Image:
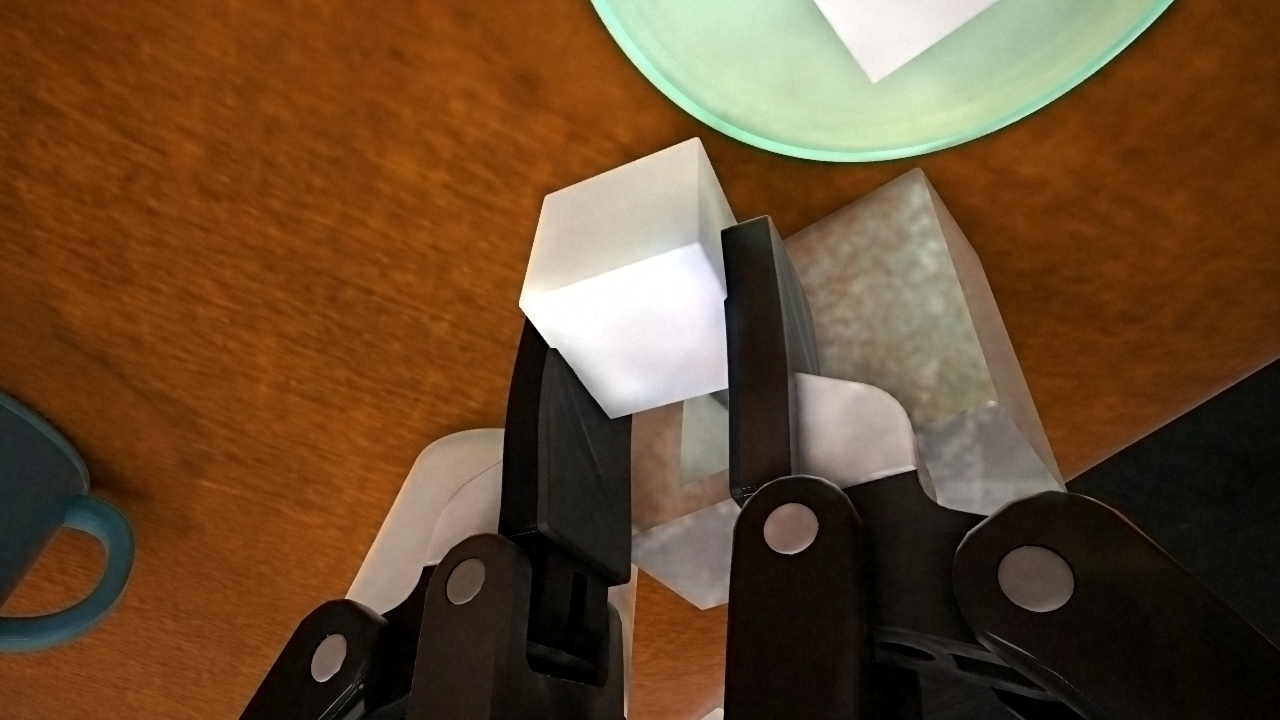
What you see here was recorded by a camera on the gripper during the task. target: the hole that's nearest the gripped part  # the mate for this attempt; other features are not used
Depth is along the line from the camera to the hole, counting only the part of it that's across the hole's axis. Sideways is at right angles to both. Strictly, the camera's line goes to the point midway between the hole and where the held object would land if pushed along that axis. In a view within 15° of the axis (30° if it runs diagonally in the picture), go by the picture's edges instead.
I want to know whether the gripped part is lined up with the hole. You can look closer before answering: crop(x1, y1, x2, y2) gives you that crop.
crop(390, 70, 910, 590)
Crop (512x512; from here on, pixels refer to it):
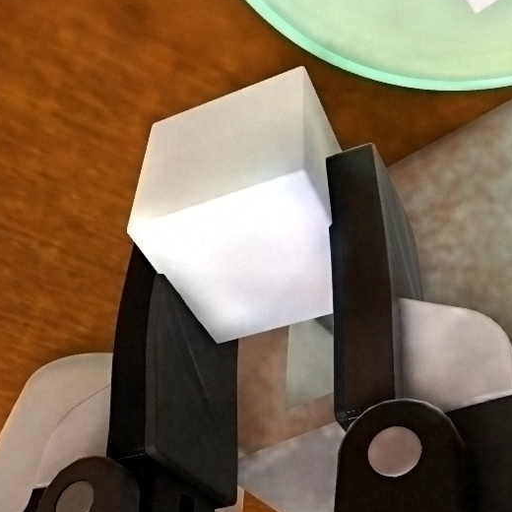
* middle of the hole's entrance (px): (349, 321)
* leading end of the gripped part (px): (289, 266)
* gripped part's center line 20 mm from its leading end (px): (232, 168)
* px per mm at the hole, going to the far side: 3.8
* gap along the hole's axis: 15.8 mm
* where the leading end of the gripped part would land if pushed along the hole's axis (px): (348, 323)
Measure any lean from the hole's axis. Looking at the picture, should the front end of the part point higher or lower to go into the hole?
higher
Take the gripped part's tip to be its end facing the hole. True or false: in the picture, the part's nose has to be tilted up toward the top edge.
True
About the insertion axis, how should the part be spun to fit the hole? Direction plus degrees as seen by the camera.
CW 2°
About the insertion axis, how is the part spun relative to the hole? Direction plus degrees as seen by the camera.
CCW 2°
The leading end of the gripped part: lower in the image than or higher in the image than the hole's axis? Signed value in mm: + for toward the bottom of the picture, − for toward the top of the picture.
0.3
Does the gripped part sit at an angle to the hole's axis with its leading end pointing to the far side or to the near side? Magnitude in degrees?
far side, 9 degrees
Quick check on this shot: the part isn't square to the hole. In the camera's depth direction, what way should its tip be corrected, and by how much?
Toward the camera, 9°
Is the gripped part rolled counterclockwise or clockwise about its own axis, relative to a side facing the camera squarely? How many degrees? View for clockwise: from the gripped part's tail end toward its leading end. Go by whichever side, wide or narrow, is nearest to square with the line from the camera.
clockwise, 21 degrees
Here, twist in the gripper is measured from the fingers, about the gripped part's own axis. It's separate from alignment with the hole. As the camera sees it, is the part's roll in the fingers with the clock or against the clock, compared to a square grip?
against the clock
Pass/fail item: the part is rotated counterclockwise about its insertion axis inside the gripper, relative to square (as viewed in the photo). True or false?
True
